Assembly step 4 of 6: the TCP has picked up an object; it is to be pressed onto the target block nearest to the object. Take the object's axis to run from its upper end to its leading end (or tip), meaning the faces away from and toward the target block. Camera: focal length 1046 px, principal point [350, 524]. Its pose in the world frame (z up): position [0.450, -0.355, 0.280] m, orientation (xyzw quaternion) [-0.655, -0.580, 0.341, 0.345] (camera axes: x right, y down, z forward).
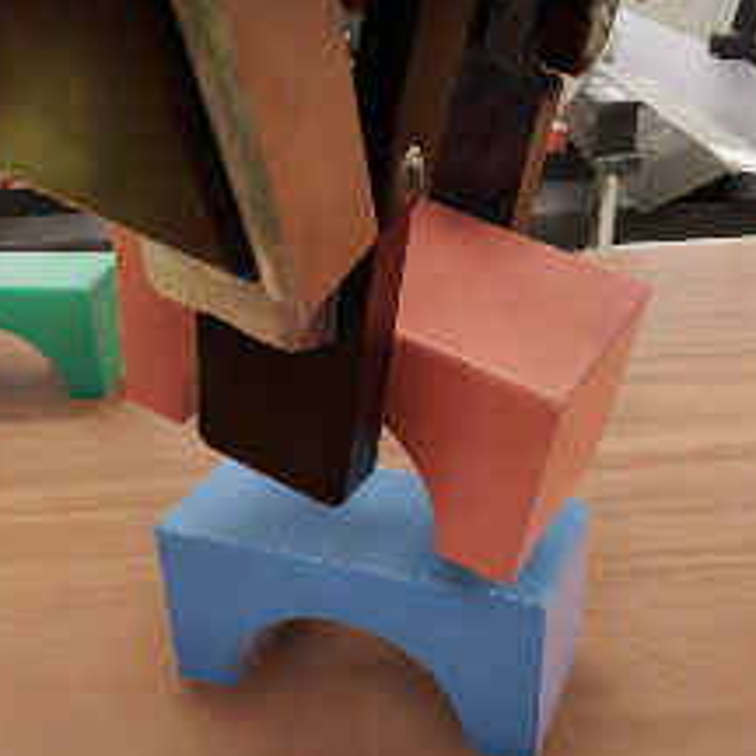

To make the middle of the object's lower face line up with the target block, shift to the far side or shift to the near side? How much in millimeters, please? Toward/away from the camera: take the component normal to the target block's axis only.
3 mm to the far side

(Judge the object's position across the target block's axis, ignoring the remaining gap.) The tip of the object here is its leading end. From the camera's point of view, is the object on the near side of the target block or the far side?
The near side.

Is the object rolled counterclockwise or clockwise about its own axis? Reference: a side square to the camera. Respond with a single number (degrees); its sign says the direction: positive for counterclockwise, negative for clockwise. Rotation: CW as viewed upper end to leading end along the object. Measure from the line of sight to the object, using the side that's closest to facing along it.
-26

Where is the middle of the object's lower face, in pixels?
[358, 431]

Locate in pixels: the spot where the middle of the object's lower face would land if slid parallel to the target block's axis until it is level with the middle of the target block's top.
[362, 523]

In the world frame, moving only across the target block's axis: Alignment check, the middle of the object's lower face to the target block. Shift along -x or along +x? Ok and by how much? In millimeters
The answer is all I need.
3 mm -x

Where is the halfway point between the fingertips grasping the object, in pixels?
[362, 386]

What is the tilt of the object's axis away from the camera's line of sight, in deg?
50

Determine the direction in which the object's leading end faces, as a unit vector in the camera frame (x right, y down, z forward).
[-0.09, 0.70, 0.71]

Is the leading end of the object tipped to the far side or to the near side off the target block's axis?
Far side

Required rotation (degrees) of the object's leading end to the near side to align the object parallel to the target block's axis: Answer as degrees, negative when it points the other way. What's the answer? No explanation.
14

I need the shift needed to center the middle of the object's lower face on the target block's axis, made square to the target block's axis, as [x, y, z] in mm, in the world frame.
[-2.7, 1.7, 0.0]

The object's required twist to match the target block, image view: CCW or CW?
CCW

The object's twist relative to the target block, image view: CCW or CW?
CW

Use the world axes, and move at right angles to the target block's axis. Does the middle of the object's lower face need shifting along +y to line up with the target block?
Yes

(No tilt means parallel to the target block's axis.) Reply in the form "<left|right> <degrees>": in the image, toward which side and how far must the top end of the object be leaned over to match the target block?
left 8

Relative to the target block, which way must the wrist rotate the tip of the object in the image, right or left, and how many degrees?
Right, 8 degrees

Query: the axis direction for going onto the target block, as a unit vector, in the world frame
[0.00, 0.00, -1.00]

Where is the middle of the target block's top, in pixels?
[371, 512]

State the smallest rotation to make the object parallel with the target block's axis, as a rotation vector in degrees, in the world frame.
[7, -14, 0]

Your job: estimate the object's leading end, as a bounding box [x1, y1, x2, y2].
[122, 307, 594, 591]
